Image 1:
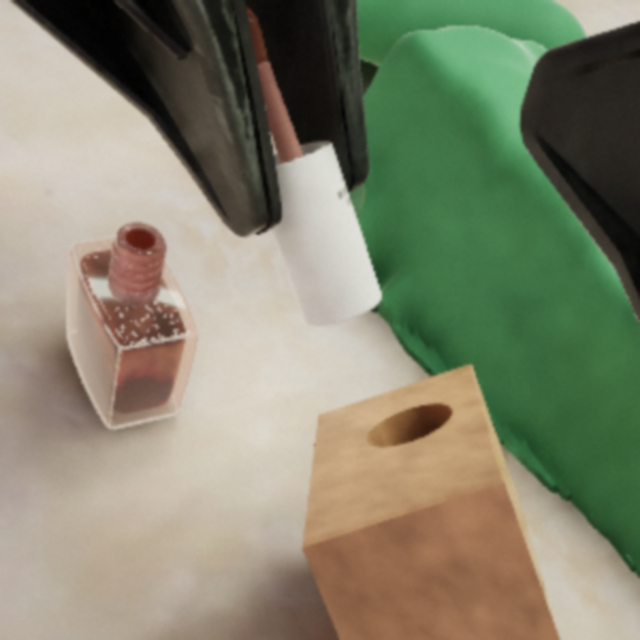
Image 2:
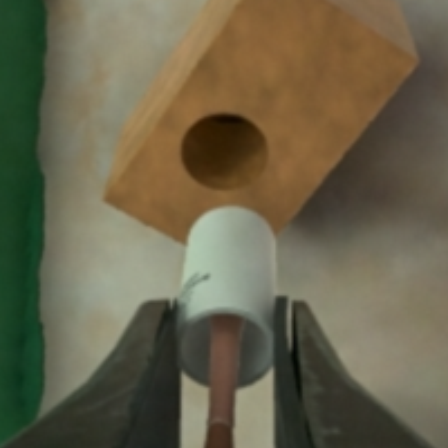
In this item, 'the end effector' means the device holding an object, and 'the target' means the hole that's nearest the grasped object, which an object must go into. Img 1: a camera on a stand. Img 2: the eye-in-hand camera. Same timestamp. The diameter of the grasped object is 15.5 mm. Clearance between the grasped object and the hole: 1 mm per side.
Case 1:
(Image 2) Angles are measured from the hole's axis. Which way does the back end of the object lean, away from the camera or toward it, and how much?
Toward the camera, 3 degrees.
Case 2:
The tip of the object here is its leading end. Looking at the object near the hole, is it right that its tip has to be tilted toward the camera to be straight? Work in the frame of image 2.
Yes
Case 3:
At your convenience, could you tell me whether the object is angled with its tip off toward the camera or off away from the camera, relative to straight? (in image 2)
Away
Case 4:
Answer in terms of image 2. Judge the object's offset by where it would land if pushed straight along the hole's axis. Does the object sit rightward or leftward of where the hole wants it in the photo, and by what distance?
Rightward, 2 mm
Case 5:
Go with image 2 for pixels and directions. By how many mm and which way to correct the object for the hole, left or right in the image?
2 mm left
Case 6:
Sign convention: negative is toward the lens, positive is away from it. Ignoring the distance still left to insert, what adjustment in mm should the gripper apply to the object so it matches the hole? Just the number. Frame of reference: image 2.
-5
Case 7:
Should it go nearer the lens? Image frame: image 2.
Yes
